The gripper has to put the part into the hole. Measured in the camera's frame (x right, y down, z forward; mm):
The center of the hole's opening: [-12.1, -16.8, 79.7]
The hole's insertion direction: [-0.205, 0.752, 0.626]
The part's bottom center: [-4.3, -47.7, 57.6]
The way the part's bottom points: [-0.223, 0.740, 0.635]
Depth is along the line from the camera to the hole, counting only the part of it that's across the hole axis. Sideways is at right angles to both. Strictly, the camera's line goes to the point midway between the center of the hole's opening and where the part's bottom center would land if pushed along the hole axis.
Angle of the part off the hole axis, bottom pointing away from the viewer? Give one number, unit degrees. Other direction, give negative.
1

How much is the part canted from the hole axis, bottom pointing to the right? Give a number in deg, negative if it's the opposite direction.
-1

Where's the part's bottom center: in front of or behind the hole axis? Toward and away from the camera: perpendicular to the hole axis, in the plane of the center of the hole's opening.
Behind
